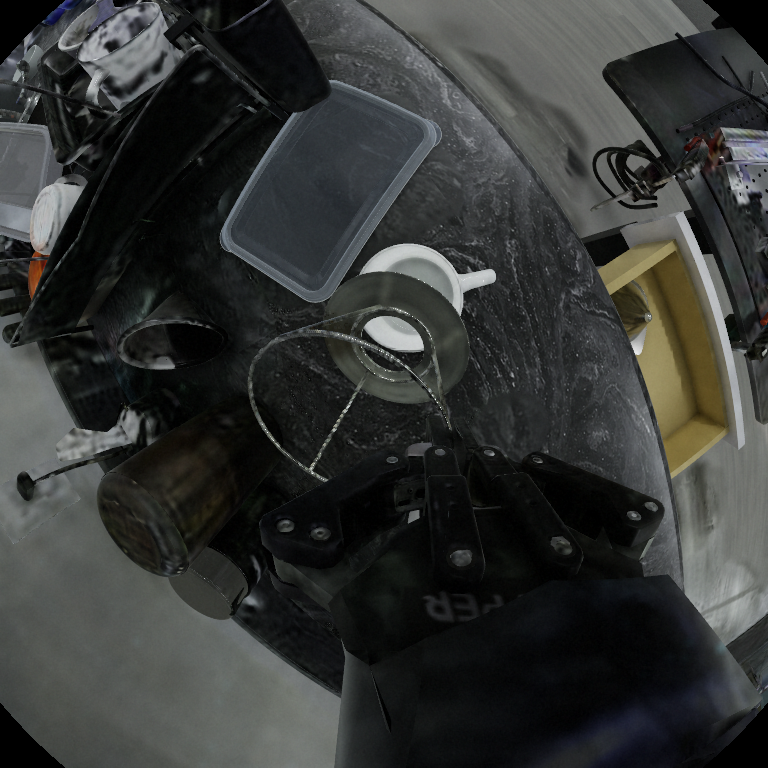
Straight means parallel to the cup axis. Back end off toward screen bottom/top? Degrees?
Toward screen bottom, 22°

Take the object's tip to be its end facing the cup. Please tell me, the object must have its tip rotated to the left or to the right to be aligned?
To the left.

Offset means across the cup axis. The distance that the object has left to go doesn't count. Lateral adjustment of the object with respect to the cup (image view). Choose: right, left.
Right

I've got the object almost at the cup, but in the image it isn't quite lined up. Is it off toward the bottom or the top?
bottom

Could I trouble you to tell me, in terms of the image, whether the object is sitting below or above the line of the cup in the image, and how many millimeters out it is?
Below, 29 mm

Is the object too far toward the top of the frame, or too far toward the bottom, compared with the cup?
Too far toward the bottom
